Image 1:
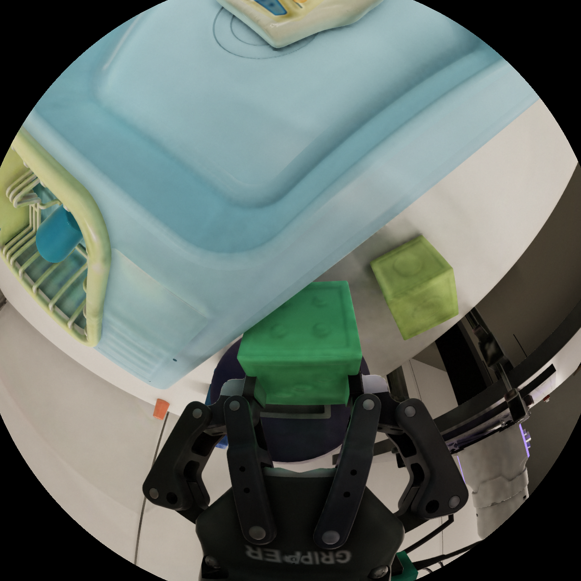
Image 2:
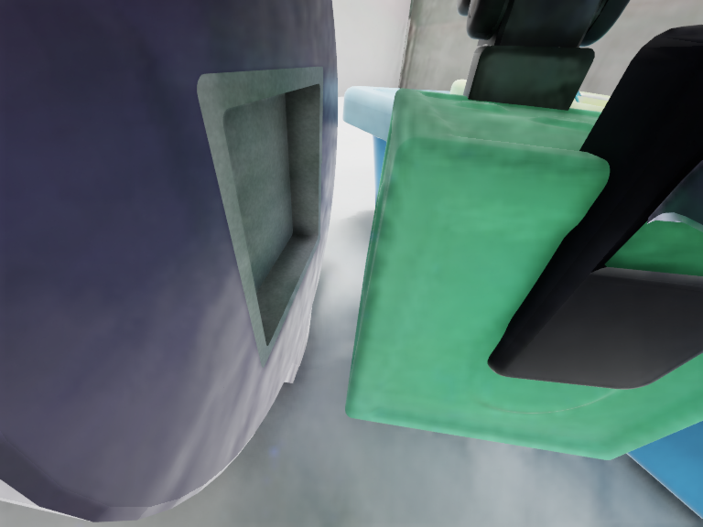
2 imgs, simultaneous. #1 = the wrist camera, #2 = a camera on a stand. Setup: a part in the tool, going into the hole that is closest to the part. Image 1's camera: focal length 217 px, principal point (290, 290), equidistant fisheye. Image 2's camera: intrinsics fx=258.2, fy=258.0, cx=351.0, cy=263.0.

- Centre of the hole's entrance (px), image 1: (288, 379)
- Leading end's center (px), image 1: (307, 369)
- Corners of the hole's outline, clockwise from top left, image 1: (258, 350), (323, 350), (325, 413), (247, 410)
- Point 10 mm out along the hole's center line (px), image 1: (286, 373)
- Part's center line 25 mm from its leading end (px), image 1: (305, 348)
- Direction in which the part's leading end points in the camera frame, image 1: [0.11, 0.78, 0.61]
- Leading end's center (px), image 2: (370, 240)
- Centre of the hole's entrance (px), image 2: (295, 207)
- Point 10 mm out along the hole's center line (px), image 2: (329, 213)
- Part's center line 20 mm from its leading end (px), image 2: (460, 254)
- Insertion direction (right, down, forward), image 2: [-0.99, -0.16, 0.06]
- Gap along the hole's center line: 22.9 mm
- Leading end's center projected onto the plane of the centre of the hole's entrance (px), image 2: (272, 224)
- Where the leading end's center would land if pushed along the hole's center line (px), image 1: (308, 384)

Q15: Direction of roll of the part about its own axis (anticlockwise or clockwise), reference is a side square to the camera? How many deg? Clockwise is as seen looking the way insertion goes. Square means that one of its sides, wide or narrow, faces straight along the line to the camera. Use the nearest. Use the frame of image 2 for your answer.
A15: 32.7 degrees anticlockwise

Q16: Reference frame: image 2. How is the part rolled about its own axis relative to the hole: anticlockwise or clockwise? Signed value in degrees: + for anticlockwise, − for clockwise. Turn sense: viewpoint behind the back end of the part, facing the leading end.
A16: -0.2

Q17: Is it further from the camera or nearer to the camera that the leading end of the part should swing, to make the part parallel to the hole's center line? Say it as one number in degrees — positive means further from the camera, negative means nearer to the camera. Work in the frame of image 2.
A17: 0.9

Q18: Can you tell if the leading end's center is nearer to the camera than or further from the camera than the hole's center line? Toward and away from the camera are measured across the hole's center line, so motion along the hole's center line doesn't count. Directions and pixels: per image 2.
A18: Nearer

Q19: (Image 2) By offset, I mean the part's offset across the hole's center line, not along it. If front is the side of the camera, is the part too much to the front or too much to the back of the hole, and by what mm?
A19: Too much to the front, 15.9 mm.

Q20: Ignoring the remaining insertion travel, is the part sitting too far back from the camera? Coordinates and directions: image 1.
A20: No.
